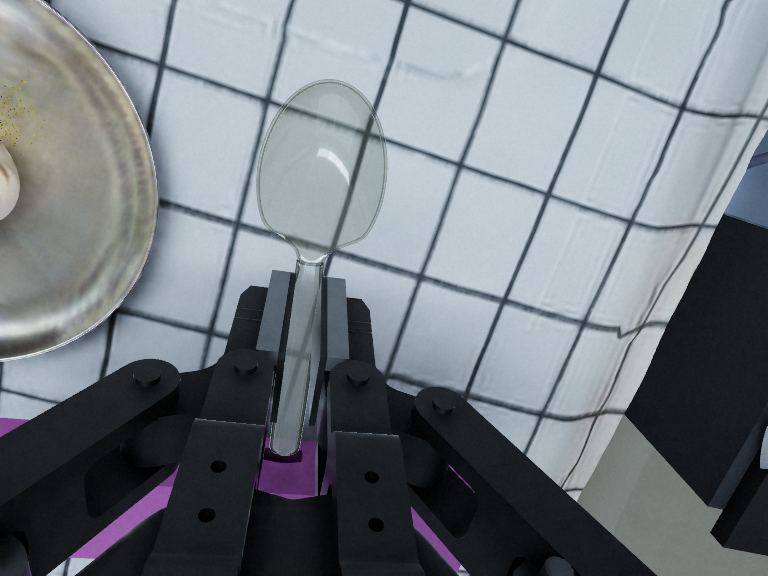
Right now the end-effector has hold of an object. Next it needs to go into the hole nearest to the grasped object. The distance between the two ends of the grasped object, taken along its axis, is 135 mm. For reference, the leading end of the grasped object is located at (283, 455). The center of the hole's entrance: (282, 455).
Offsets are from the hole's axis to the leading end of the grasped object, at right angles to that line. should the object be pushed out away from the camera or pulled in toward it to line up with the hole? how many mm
pushed out away from the camera, 2.2 mm
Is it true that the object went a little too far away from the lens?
No
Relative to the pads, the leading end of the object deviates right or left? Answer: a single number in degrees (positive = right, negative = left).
1
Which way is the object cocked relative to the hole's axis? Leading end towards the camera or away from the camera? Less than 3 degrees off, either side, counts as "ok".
ok
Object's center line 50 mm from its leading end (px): (296, 355)
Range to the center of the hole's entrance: 22.3 cm
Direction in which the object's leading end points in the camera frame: [-0.18, 0.78, 0.60]
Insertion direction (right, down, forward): [-0.19, 0.79, 0.59]
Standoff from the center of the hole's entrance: 3.4 mm
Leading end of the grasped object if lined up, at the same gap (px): (283, 449)
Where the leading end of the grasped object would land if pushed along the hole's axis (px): (282, 460)
